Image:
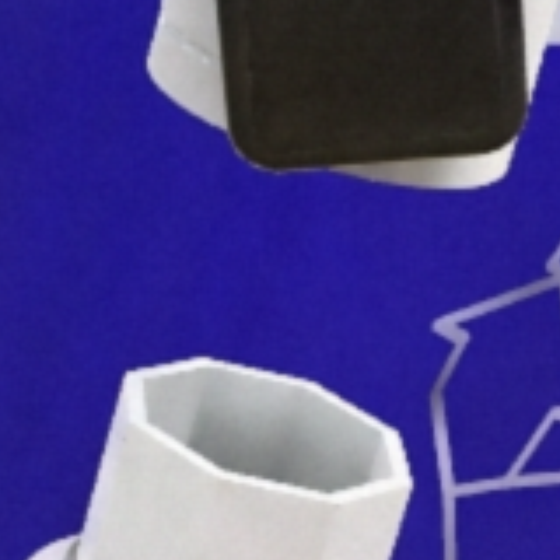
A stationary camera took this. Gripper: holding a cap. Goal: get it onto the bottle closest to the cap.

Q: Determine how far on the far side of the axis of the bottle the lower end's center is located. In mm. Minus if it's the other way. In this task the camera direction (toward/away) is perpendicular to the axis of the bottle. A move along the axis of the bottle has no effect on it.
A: 5.8
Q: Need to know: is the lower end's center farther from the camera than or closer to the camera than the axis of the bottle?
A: Farther
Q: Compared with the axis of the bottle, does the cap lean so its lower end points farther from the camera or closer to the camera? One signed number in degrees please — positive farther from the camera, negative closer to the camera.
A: 0
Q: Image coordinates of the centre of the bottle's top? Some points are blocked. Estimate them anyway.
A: (267, 427)
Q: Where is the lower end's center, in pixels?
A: (326, 115)
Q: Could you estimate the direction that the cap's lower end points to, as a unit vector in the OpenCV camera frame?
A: [-0.25, 0.93, 0.27]
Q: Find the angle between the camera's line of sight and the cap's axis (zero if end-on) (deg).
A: 74
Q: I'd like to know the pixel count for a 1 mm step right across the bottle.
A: 12.5
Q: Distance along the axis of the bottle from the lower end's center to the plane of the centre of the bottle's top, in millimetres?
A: 24.7 mm
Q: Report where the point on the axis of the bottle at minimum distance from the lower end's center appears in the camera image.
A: (349, 143)
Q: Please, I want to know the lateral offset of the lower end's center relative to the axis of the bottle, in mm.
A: 6.3
